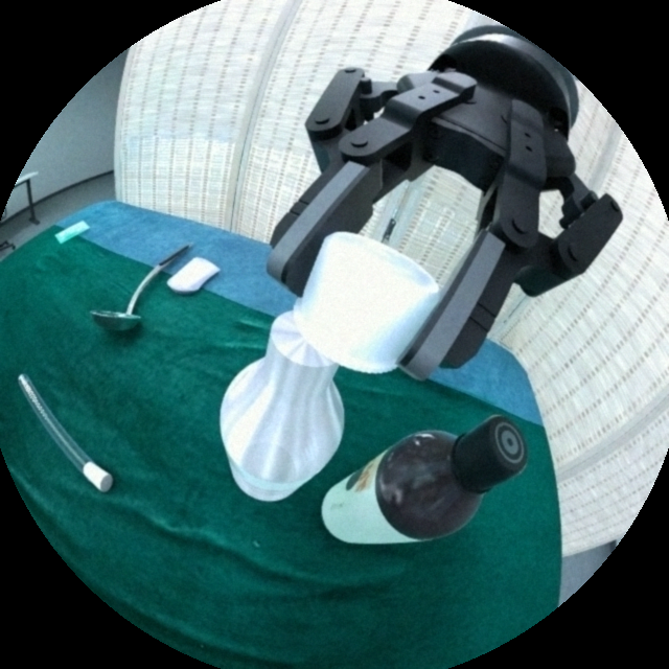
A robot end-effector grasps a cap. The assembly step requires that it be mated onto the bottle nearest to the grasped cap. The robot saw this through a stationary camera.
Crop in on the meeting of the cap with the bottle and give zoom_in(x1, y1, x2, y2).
zoom_in(200, 230, 430, 460)
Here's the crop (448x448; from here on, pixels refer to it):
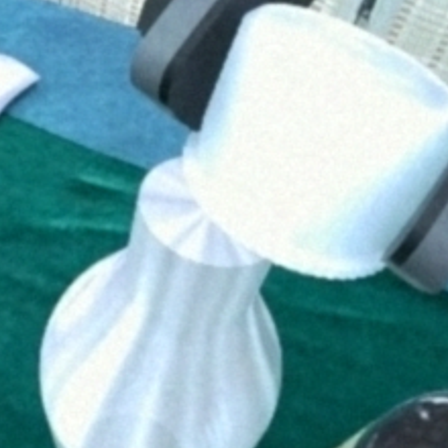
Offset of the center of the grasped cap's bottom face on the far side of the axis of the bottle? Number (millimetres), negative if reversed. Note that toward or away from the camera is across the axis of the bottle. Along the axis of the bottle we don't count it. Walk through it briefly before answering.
Bottom at (297,187), bottle at (214,205)
Gap along the axis ≈ 13.5 mm
Pushed straight on, it lands at (269,245)
Its miss has a component of 16.5 px towards the camera
Scale that way ≈ 4.24 px/mm
Offset = 16.5 / 4.24 = 3.9 mm
So: -3.9
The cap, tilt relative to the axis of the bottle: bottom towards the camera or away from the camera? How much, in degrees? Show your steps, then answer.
If it were straight, the cap would be seen about 52° from end-on
It's seen about 58° from end-on
Its upper end leans 58 - 52 = 6° away from the camera, so its bottom points towards the camera
So: towards, 6 degrees
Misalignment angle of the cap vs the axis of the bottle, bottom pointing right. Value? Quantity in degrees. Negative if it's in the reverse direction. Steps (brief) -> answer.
Bottom at (297,187)
20 mm back along its center line: (359,68)
If it were straight, that would be at (353,72)
The difference has a component of 6.2 px right
At about 8.01 px/mm, that's 6.2 / 8.01 = 0.8 mm
Its upper end leans asin(0.8 / 20) = 2° that way, so its bottom points left
So: -2
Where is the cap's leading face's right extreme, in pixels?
(400,234)
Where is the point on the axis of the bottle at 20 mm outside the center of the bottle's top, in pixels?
(247,110)
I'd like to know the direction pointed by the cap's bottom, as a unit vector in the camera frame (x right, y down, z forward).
[-0.36, 0.73, 0.58]
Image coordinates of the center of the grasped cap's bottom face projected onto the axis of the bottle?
(235,144)
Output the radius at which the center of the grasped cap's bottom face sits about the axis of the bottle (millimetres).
11.6 mm
